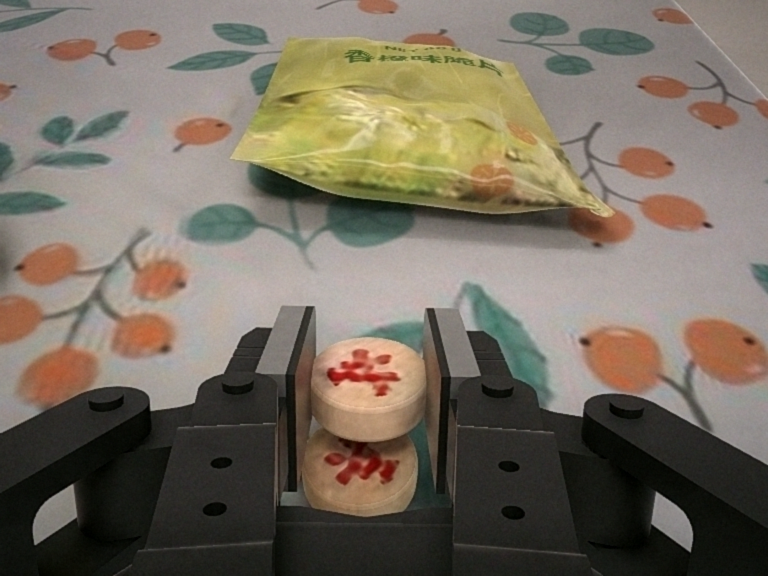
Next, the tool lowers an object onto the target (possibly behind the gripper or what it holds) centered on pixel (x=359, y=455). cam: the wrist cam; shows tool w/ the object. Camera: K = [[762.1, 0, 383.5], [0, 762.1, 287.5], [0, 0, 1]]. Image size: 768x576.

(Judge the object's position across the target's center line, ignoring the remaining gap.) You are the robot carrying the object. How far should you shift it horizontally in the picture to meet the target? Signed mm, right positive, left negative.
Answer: -1.9 mm
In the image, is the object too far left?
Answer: No
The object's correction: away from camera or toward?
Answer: Toward the camera.
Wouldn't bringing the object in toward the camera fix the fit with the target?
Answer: Yes
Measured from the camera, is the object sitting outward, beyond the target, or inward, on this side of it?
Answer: Outward
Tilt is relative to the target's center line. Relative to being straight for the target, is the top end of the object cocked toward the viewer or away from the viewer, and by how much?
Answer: Away from the viewer, 9°
